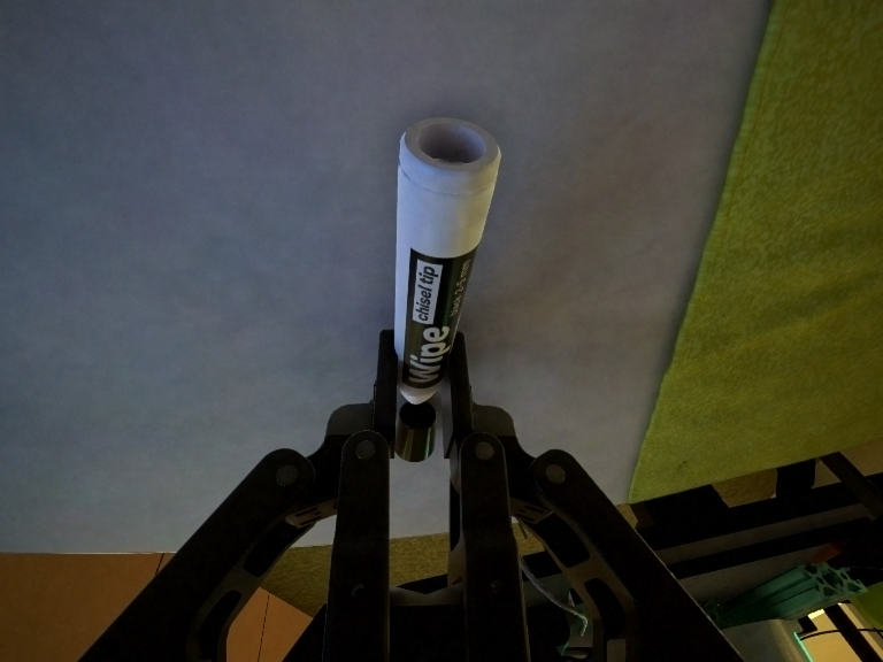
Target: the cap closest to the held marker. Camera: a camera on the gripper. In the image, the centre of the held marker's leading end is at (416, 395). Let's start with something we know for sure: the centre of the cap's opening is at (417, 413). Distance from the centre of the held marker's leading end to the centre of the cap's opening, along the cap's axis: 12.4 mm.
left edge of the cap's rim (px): (401, 411)
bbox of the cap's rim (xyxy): [401, 400, 434, 427]
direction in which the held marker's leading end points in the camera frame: [-0.11, 0.55, 0.83]
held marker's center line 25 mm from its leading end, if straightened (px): (421, 350)
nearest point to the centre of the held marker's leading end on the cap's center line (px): (420, 395)
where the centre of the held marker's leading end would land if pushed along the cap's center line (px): (413, 414)
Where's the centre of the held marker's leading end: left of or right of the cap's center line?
left
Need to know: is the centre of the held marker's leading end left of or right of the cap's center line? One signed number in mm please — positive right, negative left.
-1.8
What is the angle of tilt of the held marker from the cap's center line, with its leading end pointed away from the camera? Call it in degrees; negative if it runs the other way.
17
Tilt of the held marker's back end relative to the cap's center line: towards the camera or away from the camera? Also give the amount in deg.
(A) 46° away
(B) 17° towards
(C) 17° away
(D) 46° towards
B
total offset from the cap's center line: 1.9 mm
